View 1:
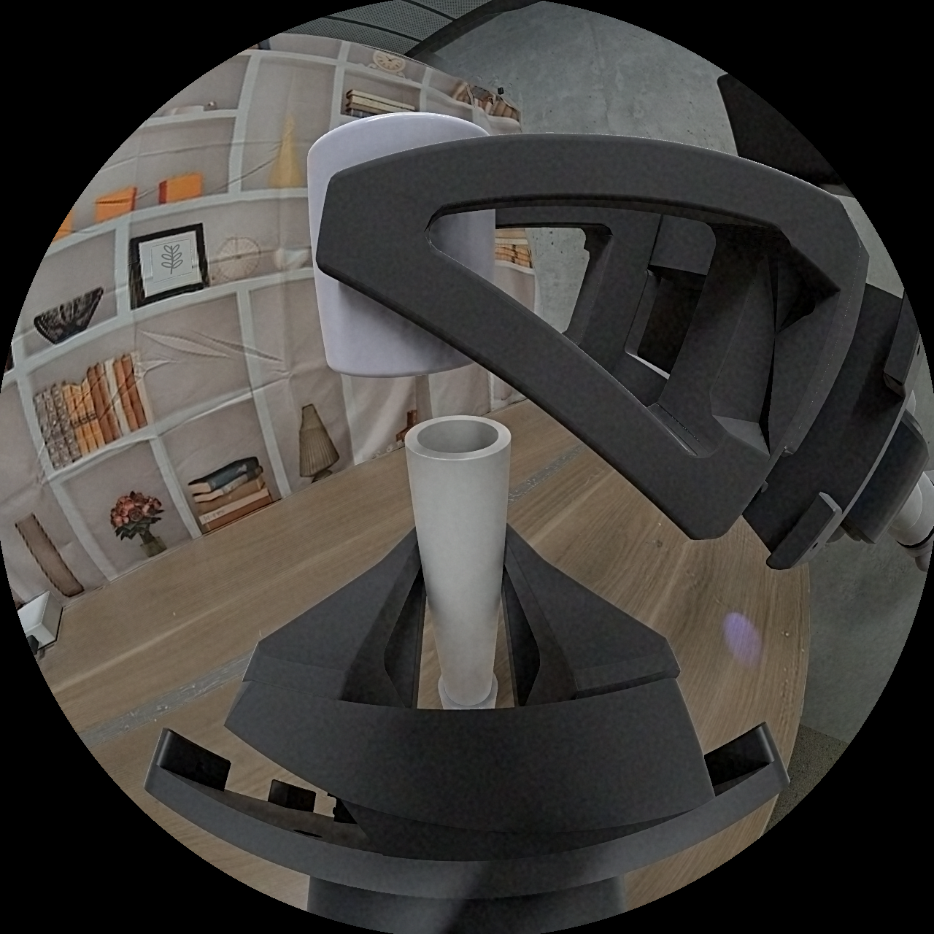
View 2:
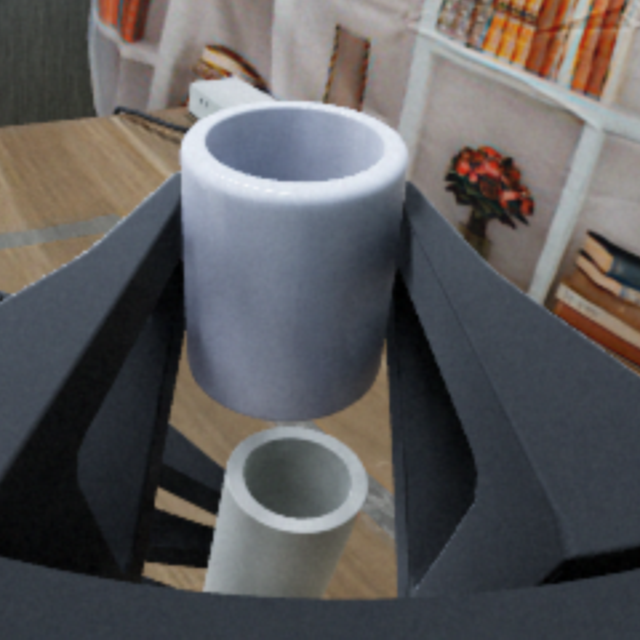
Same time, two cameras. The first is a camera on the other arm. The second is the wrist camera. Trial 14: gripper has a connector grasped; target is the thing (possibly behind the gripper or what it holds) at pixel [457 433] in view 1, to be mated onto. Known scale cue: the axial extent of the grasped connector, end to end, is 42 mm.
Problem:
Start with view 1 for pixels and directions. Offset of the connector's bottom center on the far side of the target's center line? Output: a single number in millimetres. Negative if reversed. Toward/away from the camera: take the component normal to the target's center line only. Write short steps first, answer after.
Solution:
View 1: bottom at (410, 350), target at (457, 433)
View 2: bottom at (284, 356), target at (298, 476)
Let g be the gap along the axis, d the offset away from view 1's camera, and s the offset to the right in view 1
s ≈ -9.4 mm
In view 1 it looks 17.2 mm out along the axis: 0.91 g + 0.41 d + 0.03 s = 17.2
In view 2 it looks -7.7 mm across the axis (right is positive): 0.98 d + 0.19 s = -7.7
Solving: g = 21.9 mm, d = -6.0 mm
Answer: -6.0

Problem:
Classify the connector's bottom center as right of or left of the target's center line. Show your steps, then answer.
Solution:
Bottom at (410, 350), target at (457, 433)
Gap along the axis ≈ 21.9 mm
Pushed straight on, it lands at (418, 447)
Its miss has a component of 40.3 px left
Scale that way ≈ 4.27 px/mm
Offset = 40.3 / 4.27 = 9.4 mm
Answer: left

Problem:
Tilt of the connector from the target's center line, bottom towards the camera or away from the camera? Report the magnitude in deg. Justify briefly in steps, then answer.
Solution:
Bottom at (410, 350)
30 mm back along its center line: (401, 202)
If it were straight, that would be at (403, 205)
The difference has a component of 4.6 px towards the camera
At about 1.42 px/mm, that's 4.6 / 1.42 = 3.2 mm
Its rear end leans asin(3.2 / 30) = 6° that way, so its bottom points away from the camera
Answer: away, 6°
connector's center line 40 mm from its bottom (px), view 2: (294, 153)
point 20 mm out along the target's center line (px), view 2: (317, 405)
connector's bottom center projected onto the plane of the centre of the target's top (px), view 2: (267, 436)
